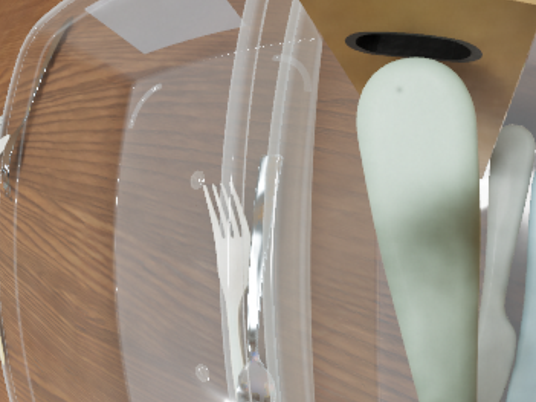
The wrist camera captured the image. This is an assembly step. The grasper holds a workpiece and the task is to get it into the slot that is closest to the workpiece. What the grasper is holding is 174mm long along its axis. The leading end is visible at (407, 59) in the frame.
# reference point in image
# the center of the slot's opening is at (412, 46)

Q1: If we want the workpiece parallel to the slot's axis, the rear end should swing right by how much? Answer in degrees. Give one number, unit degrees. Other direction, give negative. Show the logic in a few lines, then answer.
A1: Leading end at (407, 59)
50 mm back along its center line: (437, 310)
If it were straight, that would be at (362, 320)
The difference has a component of 76.8 px right
At about 5.19 px/mm, that's 76.8 / 5.19 = 14.8 mm
Its rear end leans asin(14.8 / 50) = 17° that way, so its leading end points left
So: -17
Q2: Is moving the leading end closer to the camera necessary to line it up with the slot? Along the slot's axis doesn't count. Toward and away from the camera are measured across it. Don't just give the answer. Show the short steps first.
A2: Leading end at (407, 59), slot at (412, 46)
Gap along the axis ≈ 4.1 mm
Pushed straight in, it lands at (411, 41)
Its miss has a component of 4.9 px closer to the camera
Scale that way ≈ 2.35 px/mm
Offset = 4.9 / 2.35 = 2.1 mm
So: No
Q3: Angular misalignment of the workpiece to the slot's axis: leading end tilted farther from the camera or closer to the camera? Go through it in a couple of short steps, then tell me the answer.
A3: If it were straight, the workpiece would be seen about 63° from end-on
It's seen about 72° from end-on
Its rear end leans 72 - 63 = 9° farther from the camera, so its leading end points closer to the camera
So: Closer
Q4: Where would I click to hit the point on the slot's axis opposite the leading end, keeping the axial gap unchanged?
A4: (408, 63)
